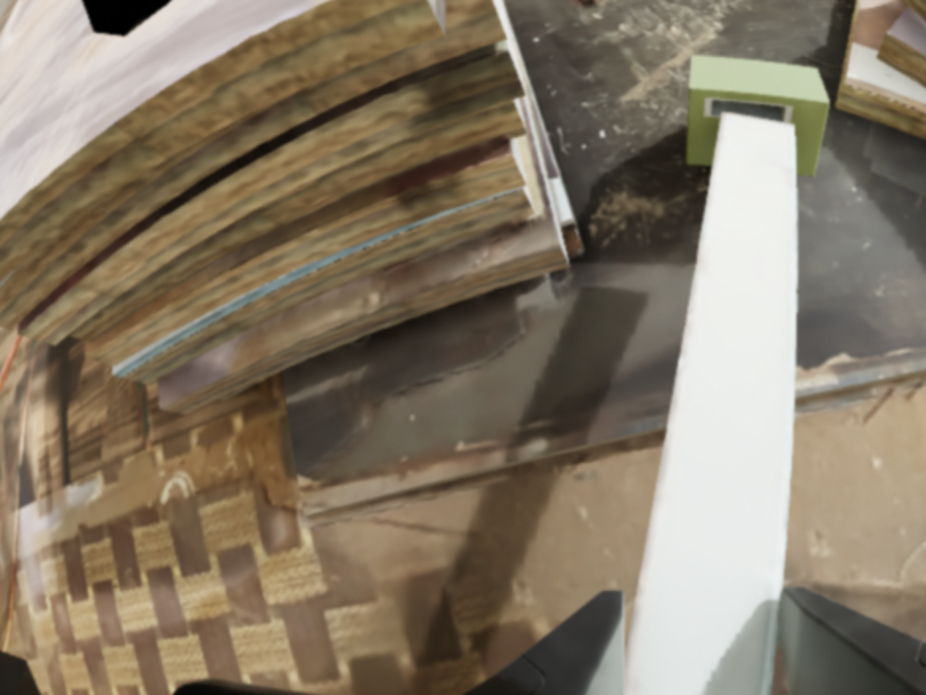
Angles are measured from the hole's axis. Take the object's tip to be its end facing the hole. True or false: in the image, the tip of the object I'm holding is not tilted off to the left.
True
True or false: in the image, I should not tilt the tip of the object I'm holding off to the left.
False
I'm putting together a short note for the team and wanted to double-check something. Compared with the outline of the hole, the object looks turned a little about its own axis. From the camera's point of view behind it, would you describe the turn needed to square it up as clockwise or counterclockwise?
Counterclockwise
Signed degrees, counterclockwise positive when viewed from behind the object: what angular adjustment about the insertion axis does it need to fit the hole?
+3
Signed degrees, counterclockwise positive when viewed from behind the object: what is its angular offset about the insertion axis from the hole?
-3
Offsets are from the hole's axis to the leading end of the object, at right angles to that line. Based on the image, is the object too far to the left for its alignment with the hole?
No
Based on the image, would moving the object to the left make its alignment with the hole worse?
No
